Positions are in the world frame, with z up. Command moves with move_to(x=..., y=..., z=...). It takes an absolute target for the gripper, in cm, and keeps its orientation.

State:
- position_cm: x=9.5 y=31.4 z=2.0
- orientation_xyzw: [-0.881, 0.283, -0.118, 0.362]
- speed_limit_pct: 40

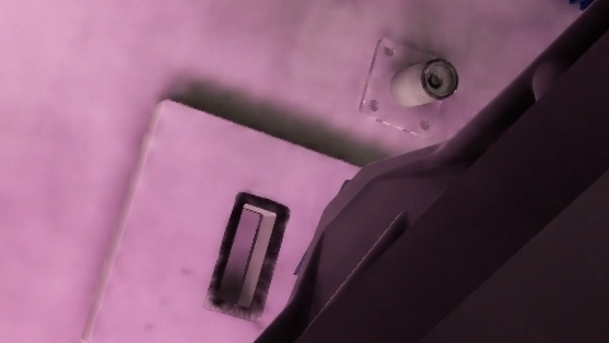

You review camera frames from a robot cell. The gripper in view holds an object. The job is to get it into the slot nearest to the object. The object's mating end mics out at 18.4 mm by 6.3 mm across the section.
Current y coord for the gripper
31.4 cm
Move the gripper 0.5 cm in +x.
move_to(x=10.0, y=31.4, z=2.0)
